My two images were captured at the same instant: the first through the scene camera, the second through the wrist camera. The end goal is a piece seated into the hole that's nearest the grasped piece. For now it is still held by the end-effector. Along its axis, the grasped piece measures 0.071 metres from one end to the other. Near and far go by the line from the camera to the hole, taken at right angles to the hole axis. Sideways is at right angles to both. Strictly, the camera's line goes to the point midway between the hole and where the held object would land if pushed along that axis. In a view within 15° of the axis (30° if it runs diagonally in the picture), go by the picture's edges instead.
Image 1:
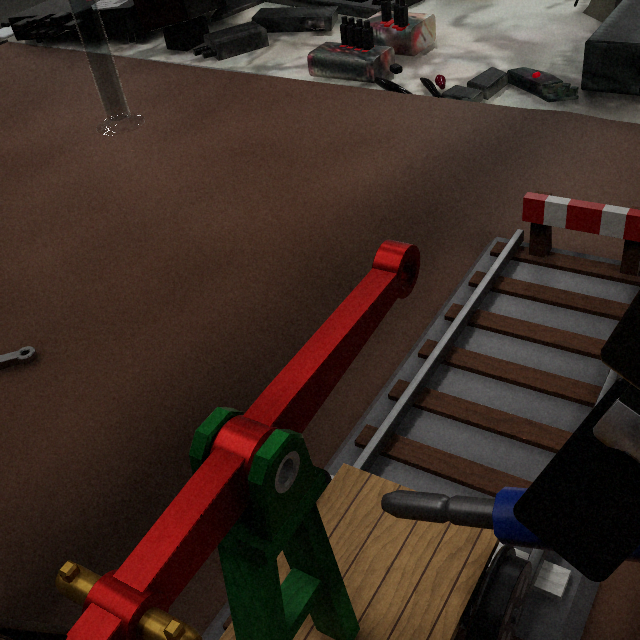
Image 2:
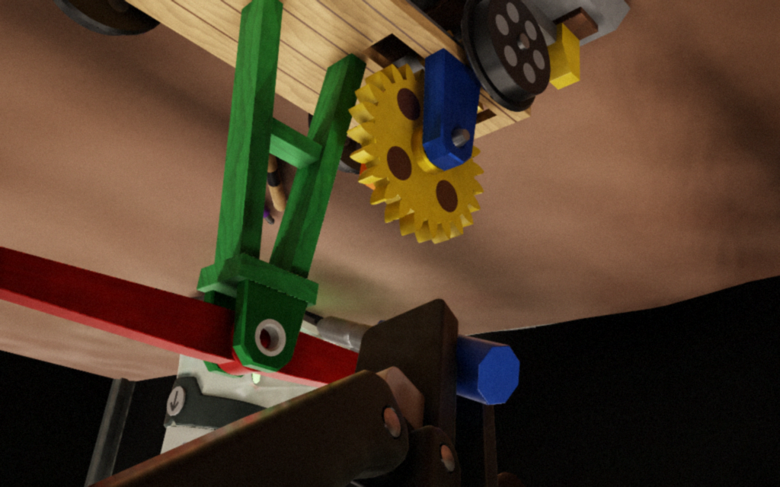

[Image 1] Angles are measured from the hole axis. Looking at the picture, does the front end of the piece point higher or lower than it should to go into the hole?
lower
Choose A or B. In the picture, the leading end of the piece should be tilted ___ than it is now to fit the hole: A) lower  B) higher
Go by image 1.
B
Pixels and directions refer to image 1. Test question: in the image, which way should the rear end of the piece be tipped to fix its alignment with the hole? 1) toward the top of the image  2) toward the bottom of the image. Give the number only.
2
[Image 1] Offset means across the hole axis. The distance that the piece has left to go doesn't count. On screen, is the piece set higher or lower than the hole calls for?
higher
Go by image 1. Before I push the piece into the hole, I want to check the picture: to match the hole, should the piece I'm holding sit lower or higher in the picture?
lower
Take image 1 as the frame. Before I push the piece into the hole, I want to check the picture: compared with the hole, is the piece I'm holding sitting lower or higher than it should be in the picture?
higher
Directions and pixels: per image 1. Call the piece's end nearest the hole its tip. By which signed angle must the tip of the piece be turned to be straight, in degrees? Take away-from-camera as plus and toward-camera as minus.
-13°
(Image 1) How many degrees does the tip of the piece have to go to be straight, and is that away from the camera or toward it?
13°, toward the camera
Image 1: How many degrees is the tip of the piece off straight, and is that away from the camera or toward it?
13°, away from the camera
